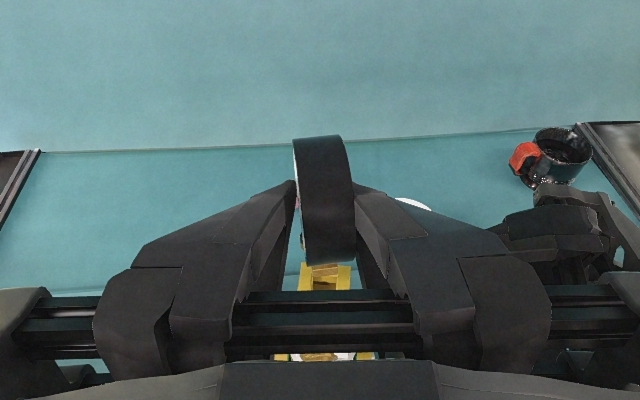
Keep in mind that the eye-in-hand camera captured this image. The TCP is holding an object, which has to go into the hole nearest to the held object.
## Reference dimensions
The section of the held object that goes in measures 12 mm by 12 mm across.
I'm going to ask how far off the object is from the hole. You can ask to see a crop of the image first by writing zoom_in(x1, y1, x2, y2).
zoom_in(260, 210, 380, 330)
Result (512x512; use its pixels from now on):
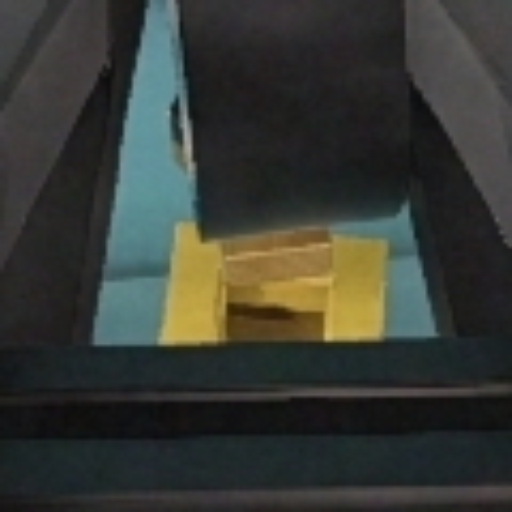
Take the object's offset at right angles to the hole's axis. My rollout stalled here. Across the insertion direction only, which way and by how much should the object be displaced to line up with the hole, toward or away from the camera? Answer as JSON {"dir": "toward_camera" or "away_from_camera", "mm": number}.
{"dir": "toward_camera", "mm": 4.0}
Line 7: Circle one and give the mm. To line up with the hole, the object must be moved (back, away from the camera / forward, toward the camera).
Forward, toward the camera, 4.0 mm
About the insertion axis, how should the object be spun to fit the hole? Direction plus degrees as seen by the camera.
CW 13°
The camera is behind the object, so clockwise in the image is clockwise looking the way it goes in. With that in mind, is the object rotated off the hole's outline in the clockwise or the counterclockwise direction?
It's rotated off in the counterclockwise direction.
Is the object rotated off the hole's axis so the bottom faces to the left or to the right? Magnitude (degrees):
right, 1 degree
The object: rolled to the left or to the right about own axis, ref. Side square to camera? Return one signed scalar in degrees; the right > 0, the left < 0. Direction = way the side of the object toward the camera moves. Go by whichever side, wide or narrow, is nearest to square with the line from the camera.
7
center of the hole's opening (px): (272, 324)
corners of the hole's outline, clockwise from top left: (223, 270), (331, 280), (322, 380), (210, 370)
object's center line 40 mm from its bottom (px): (266, 29)
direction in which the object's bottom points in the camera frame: [0.02, 0.65, 0.76]
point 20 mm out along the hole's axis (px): (274, 239)
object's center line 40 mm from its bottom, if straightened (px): (275, 36)
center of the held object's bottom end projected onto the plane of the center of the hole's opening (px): (270, 294)
